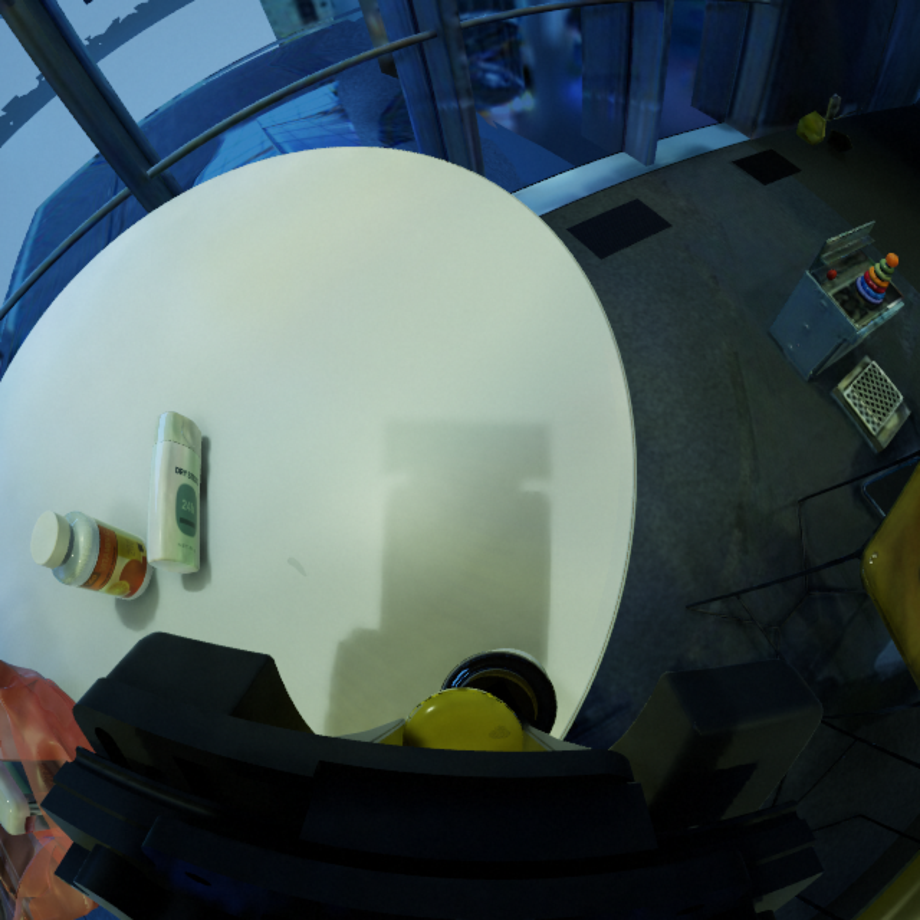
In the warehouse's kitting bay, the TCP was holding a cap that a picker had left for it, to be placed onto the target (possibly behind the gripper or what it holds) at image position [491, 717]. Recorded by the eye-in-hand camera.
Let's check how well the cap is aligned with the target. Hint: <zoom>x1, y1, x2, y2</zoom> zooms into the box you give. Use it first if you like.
<zoom>350, 620, 600, 870</zoom>
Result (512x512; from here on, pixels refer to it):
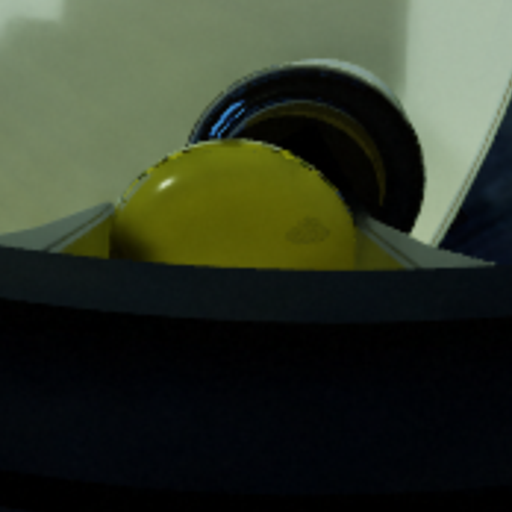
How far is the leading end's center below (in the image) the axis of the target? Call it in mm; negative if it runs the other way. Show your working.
Leading end at (231, 251), target at (291, 199)
Gap along the axis ≈ 11.0 mm
Pushed straight on, it lands at (240, 239)
Its miss has a component of 40.0 px down in the image
Scale that way ≈ 5.28 px/mm
Offset = 40.0 / 5.28 = 7.6 mm
So: 7.6
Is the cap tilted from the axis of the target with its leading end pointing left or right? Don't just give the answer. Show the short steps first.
Leading end at (231, 251)
10 mm back along its center line: (231, 263)
If it were straight, that would be at (222, 263)
The difference has a component of 8.7 px right
At about 6.35 px/mm, that's 8.7 / 6.35 = 1.4 mm
Its rear end leans asin(1.4 / 10) = 8° that way, so its leading end points left
So: left
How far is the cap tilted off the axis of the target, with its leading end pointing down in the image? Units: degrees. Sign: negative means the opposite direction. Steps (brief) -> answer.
Leading end at (231, 251)
10 mm back along its center line: (231, 263)
If it were straight, that would be at (222, 263)
The difference has a component of 0.5 px up in the image
At about 5.86 px/mm, that's 0.5 / 5.86 = 0.1 mm
Its rear end leans asin(0.1 / 10) = 1° that way, so its leading end points down in the image
So: 1
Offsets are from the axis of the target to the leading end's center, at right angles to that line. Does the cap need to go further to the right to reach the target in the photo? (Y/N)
Y
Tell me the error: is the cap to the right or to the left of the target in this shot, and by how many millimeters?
To the left, 9.0 millimeters
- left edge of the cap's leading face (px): (112, 248)
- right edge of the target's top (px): (381, 198)
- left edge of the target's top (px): (202, 198)
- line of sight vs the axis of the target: 10°
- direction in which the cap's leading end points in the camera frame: [0.01, 0.40, 0.92]
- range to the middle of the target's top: 17.6 cm
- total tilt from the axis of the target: 8°
